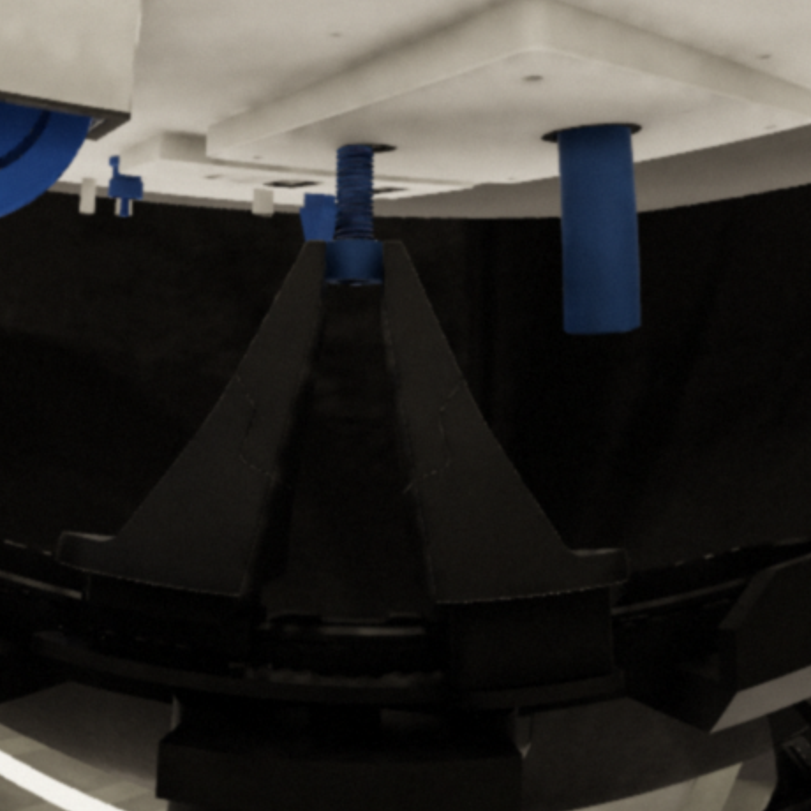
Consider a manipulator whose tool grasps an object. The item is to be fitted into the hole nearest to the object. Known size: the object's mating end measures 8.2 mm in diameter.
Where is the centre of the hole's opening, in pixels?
(368, 148)
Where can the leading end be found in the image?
(355, 150)
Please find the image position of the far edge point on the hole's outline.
(368, 151)
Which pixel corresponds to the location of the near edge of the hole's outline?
(368, 145)
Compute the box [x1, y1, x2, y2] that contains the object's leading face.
[336, 144, 374, 155]
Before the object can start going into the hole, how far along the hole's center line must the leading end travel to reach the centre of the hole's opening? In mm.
1 mm
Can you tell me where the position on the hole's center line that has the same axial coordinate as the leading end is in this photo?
(368, 154)
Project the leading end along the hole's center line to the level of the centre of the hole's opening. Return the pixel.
(355, 144)
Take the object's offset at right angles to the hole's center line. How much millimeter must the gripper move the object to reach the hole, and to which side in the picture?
3 mm to the right
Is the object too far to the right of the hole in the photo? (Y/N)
N
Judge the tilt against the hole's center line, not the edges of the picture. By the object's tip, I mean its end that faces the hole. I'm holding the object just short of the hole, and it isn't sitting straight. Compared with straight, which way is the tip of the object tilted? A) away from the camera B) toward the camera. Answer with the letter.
A
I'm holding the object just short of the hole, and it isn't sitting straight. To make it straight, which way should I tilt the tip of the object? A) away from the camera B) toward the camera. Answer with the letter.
B
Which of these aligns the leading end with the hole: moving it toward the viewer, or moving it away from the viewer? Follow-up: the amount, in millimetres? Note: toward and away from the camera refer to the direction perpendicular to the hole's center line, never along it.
Hard to tell from this view: somewhere between 3 mm toward and 8 mm away. I'd look again from closer, or from another side.
